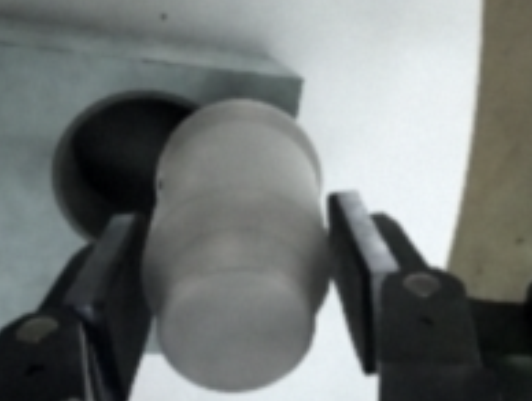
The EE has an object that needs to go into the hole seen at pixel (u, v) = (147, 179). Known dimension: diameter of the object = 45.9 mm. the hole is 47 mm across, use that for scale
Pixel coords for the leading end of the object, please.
(240, 178)
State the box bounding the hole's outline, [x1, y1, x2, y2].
[59, 97, 229, 253]
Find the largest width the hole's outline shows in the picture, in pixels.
170 px
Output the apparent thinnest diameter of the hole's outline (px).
155 px
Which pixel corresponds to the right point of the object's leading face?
(319, 163)
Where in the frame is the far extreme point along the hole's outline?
(168, 250)
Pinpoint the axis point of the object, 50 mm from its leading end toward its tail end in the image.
(242, 270)
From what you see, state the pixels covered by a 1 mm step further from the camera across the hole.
3.3
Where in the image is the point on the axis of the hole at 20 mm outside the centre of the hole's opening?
(148, 208)
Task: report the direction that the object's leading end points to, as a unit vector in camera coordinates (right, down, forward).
[-0.08, -0.39, 0.92]
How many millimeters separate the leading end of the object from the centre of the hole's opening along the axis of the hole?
5.3 mm
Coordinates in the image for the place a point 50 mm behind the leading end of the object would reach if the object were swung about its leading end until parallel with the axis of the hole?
(281, 266)
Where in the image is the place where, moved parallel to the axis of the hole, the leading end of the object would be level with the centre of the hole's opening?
(237, 171)
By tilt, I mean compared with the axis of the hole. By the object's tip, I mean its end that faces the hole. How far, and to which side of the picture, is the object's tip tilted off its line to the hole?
9.1° to the right
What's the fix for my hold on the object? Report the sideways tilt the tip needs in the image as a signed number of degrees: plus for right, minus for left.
-9.1°
